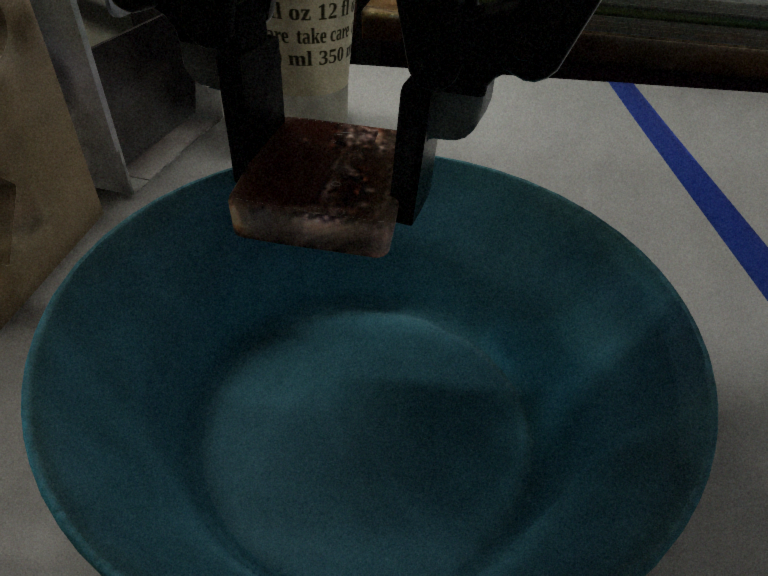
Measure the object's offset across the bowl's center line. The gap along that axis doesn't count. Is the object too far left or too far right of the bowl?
left
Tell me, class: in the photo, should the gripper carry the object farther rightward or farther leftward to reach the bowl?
It should carry it farther rightward.
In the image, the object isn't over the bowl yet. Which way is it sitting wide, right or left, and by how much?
Left, 15.4 mm
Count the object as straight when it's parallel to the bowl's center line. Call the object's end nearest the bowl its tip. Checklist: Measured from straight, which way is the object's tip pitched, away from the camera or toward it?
The tip is pitched 3° away from the camera.
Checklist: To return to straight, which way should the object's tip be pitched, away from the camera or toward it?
The tip should be pitched 3° toward the camera.
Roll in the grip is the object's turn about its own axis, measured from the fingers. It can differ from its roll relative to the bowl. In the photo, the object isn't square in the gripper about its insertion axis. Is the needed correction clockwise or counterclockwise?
Clockwise
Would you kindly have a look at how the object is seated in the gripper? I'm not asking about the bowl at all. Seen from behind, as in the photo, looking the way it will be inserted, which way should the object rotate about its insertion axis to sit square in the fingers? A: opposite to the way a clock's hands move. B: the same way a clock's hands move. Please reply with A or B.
B
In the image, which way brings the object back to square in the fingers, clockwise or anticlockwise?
clockwise
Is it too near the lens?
No
